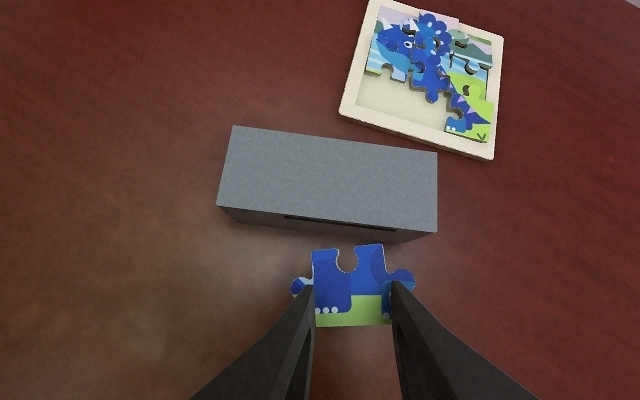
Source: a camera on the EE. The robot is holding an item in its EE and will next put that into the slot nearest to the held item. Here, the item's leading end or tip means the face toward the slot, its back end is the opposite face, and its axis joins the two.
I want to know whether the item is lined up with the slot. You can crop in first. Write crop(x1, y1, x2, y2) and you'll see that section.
crop(220, 90, 530, 400)
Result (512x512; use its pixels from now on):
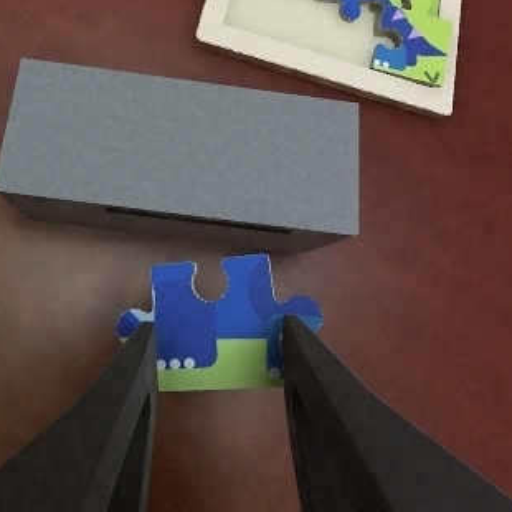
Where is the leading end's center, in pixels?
[208, 260]
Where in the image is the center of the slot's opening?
[198, 221]
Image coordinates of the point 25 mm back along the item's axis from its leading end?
[219, 368]
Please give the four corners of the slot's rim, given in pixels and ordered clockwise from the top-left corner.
[104, 207], [294, 230], [287, 234], [106, 211]
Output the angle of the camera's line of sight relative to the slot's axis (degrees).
78°
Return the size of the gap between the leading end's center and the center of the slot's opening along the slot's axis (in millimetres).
12.3 mm
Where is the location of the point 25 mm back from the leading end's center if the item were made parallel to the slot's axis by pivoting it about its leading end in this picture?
[199, 368]
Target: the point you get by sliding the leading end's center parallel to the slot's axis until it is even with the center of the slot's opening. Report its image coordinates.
[212, 211]
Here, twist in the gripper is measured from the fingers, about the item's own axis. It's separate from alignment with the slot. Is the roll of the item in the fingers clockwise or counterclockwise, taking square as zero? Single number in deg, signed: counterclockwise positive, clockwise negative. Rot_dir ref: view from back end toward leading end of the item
12
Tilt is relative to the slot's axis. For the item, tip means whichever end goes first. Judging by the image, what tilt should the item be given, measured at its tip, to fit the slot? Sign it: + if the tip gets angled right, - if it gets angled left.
10°
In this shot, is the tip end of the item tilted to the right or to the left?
It's tilted to the left.
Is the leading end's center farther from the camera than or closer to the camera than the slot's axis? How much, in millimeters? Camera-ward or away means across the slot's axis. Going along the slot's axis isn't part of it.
Can't tell exactly from this view: probably between 20.0 mm closer and 10.0 mm closer. A closer look or another angle would help.
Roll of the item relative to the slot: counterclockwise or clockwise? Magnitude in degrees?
counterclockwise, 21°
